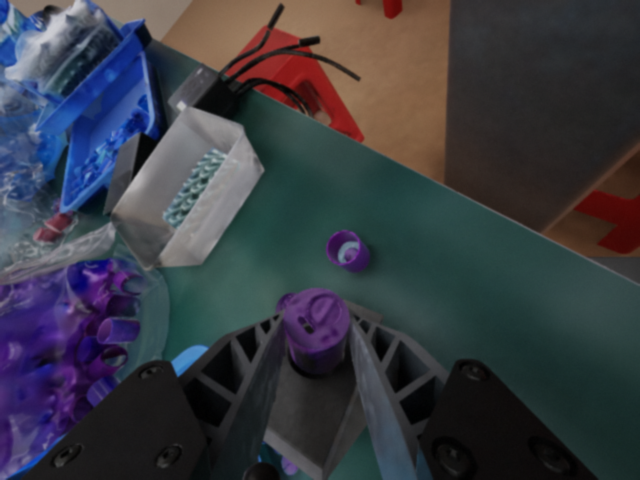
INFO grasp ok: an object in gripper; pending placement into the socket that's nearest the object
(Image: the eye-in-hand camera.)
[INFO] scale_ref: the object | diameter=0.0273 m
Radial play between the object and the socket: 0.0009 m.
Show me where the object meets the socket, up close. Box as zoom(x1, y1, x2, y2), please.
zoom(270, 270, 400, 400)
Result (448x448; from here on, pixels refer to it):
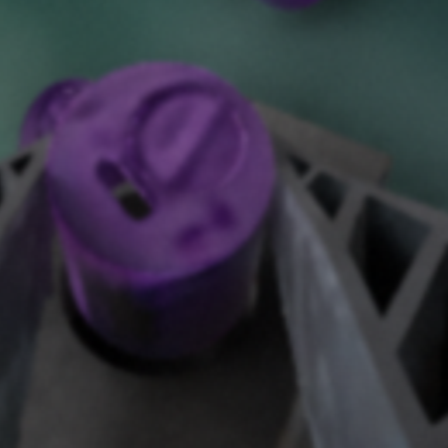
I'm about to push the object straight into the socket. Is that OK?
Not yet. Tilt the object's tail end 11° away from the viewer, pivoting on its leading end. Shift the object 0.7 mm to the left. Then slide it straight in.
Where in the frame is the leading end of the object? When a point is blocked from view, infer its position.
[162, 255]
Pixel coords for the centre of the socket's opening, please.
[158, 273]
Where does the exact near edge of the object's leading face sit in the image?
[164, 359]
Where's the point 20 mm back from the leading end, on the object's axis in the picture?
[161, 195]
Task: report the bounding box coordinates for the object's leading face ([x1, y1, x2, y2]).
[68, 167, 255, 358]
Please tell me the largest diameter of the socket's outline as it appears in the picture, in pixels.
198
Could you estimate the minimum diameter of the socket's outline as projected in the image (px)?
186
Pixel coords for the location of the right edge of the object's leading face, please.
[256, 252]
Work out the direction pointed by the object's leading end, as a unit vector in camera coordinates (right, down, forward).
[0.00, 0.70, 0.72]
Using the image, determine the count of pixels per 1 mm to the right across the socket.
6.7
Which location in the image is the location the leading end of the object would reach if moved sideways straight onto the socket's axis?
[157, 258]
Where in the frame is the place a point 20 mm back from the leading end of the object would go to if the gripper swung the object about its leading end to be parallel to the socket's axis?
[161, 168]
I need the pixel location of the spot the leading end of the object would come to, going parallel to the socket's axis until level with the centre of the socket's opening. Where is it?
[162, 271]
